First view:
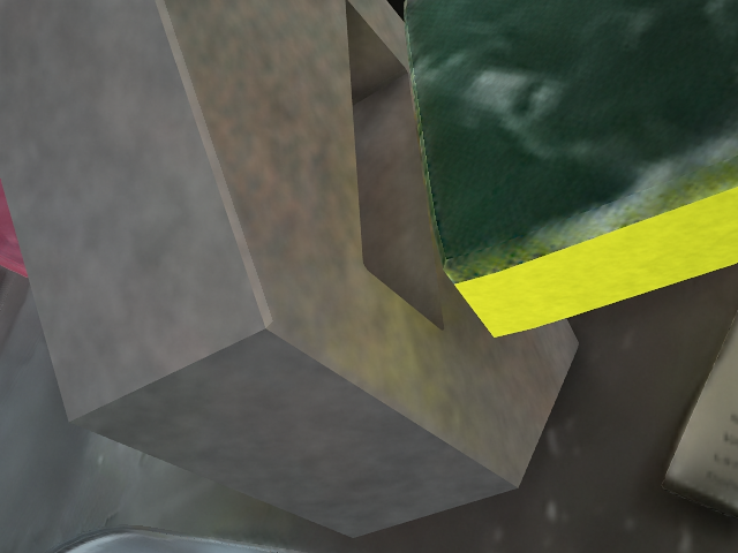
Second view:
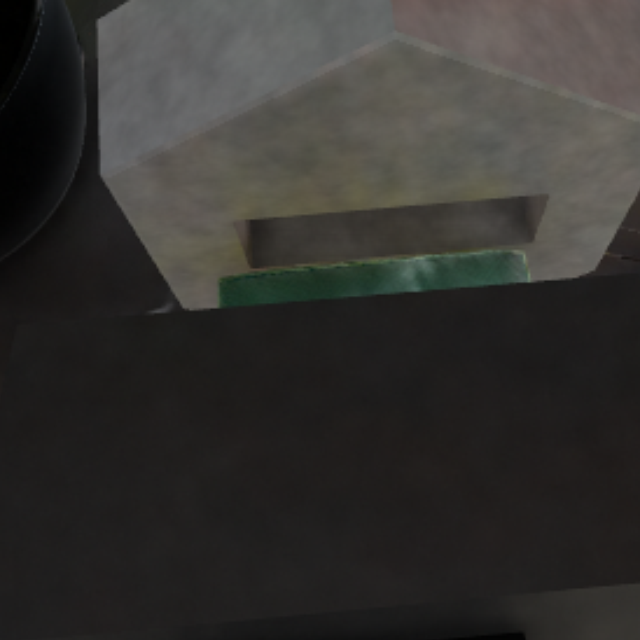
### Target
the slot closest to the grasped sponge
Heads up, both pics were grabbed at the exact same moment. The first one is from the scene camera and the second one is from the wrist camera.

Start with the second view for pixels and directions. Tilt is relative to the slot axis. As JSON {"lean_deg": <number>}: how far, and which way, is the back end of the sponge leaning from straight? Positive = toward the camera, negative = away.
{"lean_deg": -7.2}
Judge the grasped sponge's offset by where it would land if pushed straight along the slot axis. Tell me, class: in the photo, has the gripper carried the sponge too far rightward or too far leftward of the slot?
It has carried it too far leftward.
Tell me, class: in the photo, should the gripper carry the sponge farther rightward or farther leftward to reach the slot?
It should carry it farther rightward.
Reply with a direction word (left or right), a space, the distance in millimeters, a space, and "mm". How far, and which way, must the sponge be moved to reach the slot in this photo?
right 6.4 mm
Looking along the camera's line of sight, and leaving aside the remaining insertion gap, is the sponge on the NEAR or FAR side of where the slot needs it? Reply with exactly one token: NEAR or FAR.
FAR
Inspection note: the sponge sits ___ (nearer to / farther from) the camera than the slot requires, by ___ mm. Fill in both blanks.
Farther from, 1.8 mm
